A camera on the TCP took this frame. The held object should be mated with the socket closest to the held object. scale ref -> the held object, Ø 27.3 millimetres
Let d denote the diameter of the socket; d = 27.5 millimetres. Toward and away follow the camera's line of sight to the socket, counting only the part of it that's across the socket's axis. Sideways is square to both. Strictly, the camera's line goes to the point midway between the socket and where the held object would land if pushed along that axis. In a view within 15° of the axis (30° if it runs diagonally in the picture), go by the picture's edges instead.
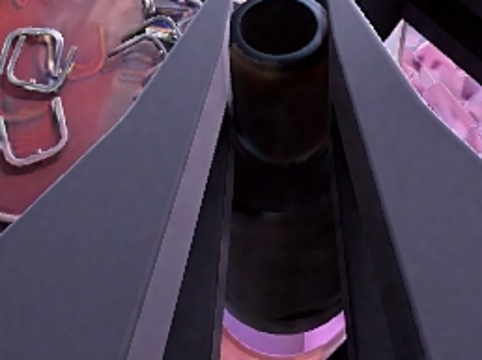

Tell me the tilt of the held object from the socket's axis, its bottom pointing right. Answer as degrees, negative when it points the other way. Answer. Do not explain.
15

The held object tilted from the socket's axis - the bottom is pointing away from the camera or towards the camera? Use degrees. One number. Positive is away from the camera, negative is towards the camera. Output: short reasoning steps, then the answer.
Bottom at (285, 249)
50 mm back along its center line: (278, 39)
If it were straight, that would be at (349, 124)
The difference has a component of 45.2 px away from the camera
At about 7.06 px/mm, that's 45.2 / 7.06 = 6.4 mm
Its upper end leans asin(6.4 / 50) = 7° that way, so its bottom points towards the camera
Final answer: -7
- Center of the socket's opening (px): (283, 258)
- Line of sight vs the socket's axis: 17°
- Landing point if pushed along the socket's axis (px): (281, 258)
